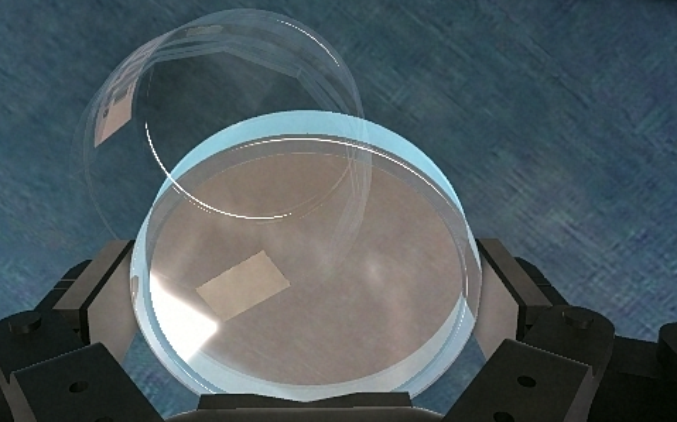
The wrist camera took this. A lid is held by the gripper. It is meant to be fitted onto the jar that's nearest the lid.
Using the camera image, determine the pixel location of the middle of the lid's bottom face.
(307, 262)
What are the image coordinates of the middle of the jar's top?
(217, 189)
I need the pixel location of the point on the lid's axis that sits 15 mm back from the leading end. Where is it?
(305, 299)
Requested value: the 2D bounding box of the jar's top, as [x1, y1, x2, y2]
[76, 48, 358, 311]
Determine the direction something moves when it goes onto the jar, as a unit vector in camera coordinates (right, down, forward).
[0.02, -0.30, 0.95]
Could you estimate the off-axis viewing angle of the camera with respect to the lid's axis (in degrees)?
34°
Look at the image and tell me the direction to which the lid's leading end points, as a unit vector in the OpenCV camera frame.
[0.00, -0.38, 0.93]
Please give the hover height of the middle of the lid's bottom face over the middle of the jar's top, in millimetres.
9.0 mm
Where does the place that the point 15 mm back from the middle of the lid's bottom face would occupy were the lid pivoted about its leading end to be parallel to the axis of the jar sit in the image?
(304, 294)
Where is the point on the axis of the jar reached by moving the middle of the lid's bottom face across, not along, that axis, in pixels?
(210, 203)
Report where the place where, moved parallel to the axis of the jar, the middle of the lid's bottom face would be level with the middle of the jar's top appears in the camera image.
(308, 246)
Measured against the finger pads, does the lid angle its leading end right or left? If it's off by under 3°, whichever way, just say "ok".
ok
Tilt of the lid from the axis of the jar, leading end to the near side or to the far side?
Near side
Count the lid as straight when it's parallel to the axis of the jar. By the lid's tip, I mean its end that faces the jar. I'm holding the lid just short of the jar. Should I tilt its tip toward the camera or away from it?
Away from the camera.
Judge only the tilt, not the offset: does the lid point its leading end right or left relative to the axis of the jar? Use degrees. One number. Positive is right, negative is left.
-2
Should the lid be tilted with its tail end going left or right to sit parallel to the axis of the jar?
Left
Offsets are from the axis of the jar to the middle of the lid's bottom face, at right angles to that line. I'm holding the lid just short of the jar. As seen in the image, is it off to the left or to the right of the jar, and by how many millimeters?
To the right, 27.8 mm
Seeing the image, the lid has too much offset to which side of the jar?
The right
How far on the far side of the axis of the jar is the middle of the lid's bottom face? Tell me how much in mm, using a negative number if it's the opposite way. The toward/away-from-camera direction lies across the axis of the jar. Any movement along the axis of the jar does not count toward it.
9.6
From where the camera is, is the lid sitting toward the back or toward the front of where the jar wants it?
back
